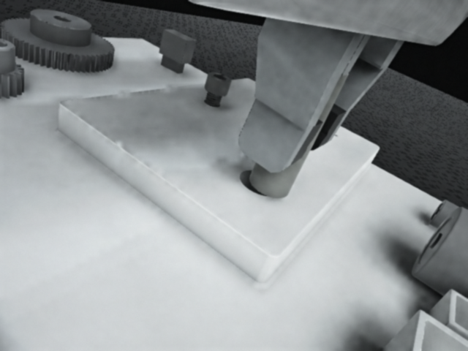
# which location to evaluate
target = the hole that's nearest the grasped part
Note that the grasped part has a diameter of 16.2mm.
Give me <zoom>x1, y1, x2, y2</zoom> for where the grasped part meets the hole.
<zoom>200, 130, 310, 240</zoom>
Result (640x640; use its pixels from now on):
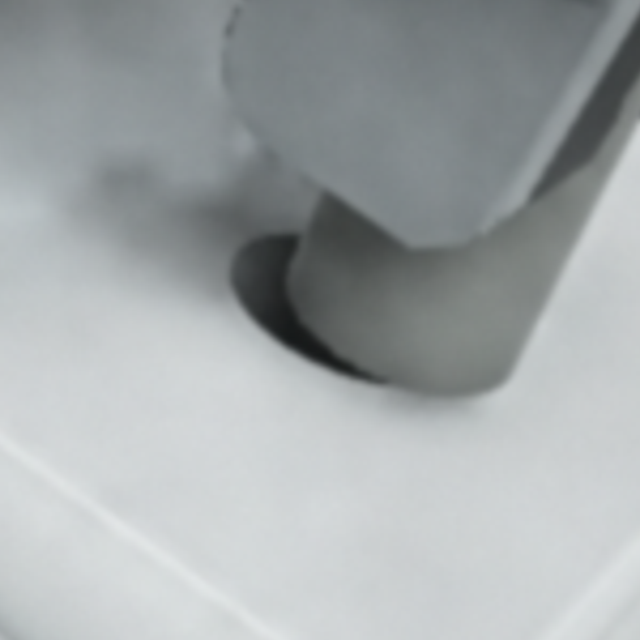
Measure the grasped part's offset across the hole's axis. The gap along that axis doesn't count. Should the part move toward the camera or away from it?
away
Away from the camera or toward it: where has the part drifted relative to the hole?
Toward it
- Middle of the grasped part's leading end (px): (398, 324)
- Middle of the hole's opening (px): (350, 305)
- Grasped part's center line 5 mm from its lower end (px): (426, 263)
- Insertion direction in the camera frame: [-0.31, 0.81, 0.50]
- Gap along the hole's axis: 0.9 mm
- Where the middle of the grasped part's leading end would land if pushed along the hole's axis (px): (394, 334)
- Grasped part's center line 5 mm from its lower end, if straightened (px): (426, 263)
